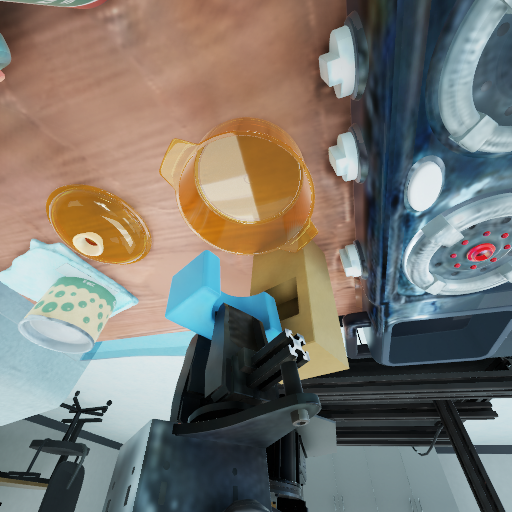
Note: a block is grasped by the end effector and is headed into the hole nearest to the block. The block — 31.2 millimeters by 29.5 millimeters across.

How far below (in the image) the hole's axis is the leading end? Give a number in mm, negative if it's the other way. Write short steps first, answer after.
Leading end at [261, 327], hole at [277, 302]
Gap along the axis ≈ 2.3 mm
Pushed straight in, it lands at [263, 328]
Its miss has a component of 29.3 px down in the image
Scale that way ≈ 1.46 px/mm
Offset = 29.3 / 1.46 = 20.1 mm
Answer: 20.1
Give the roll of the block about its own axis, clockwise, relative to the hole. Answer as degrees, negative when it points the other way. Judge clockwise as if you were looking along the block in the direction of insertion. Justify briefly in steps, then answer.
Across its leading end, its midline runs from [244, 337] to [279, 316]
Matched to the hole, that would run from [244, 333] to [280, 320]
So it's rolled about 10° counterclockwise
Answer: -10
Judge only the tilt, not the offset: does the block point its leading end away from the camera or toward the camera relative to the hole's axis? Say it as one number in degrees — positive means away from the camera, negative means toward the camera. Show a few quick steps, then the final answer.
Leading end at [261, 327]
50 mm back along its center line: [205, 293]
If it were straight, that would be at [206, 288]
The difference has a component of 1.8 px toward the camera
At about 0.8 px/mm, that's 1.8 / 0.8 = 2.2 mm
Its tail end leans asin(2.2 / 50) = 3° that way, so its leading end points away from the camera
Answer: 3
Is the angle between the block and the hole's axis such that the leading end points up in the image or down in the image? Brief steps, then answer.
Leading end at [261, 327]
50 mm back along its center line: [205, 293]
If it were straight, that would be at [206, 288]
The difference has a component of 4.0 px down in the image
At about 1.81 px/mm, that's 4.0 / 1.81 = 2.2 mm
Its tail end leans asin(2.2 / 50) = 3° that way, so its leading end points up in the image
Answer: Up
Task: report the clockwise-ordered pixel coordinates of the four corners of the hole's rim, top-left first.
[260, 293], [296, 276], [299, 313], [258, 329]
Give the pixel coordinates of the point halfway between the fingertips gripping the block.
[224, 324]
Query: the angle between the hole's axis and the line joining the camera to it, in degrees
49°
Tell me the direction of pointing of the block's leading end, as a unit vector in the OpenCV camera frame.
[0.64, 0.54, 0.55]
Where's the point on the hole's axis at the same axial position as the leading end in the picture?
[275, 300]
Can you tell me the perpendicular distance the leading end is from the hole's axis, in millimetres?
20.5 mm
